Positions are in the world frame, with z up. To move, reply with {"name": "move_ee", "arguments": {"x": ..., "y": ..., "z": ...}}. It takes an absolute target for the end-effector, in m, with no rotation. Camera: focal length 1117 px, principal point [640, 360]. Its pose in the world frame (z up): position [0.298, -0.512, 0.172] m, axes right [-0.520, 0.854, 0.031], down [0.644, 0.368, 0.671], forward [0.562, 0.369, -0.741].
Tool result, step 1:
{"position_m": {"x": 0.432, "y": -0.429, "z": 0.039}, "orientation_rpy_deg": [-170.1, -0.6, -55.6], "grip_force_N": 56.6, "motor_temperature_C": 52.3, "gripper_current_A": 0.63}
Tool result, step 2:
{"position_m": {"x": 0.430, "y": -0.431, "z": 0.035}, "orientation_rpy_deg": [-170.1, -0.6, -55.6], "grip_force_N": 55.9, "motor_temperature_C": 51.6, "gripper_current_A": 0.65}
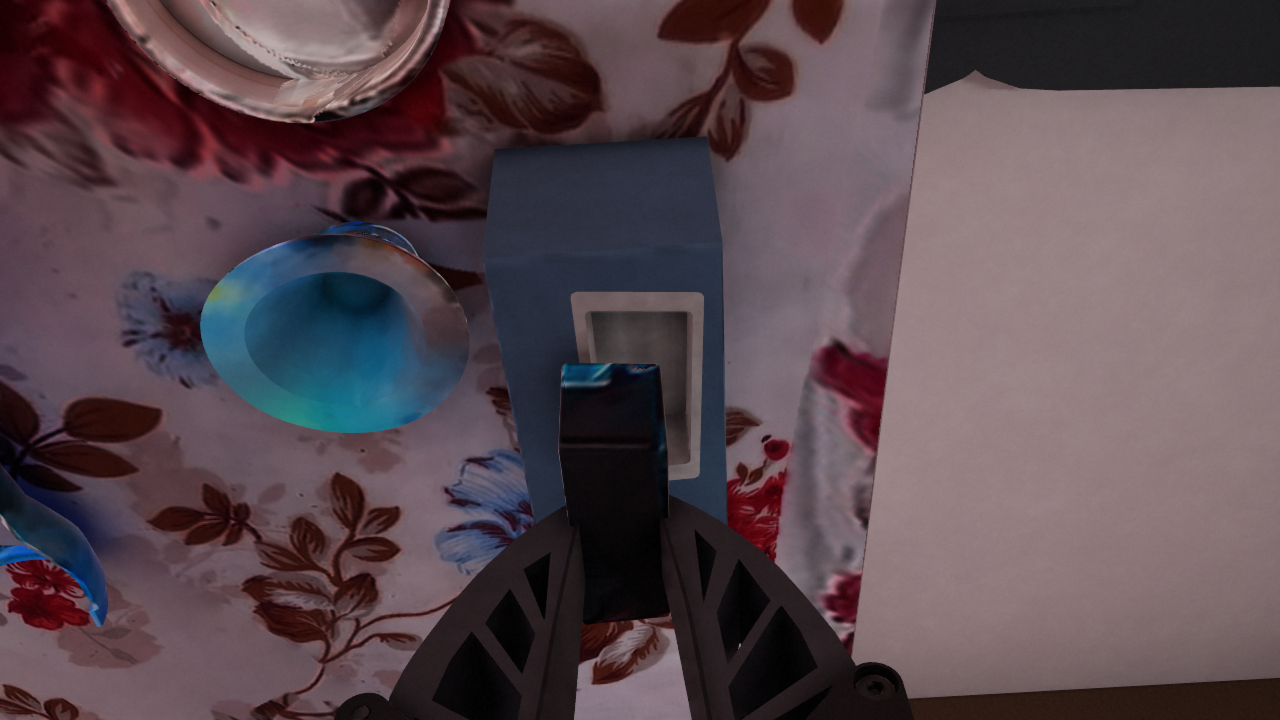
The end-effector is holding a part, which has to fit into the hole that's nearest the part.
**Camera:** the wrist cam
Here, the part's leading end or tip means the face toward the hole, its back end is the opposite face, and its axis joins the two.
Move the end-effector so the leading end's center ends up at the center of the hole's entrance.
{"name": "move_ee", "arguments": {"x": 0.425, "y": -0.427, "z": 0.022}}
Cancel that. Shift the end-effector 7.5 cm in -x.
{"name": "move_ee", "arguments": {"x": 0.355, "y": -0.431, "z": 0.035}}
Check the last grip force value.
55.9 N
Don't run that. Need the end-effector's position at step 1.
{"x": 0.432, "y": -0.429, "z": 0.039}
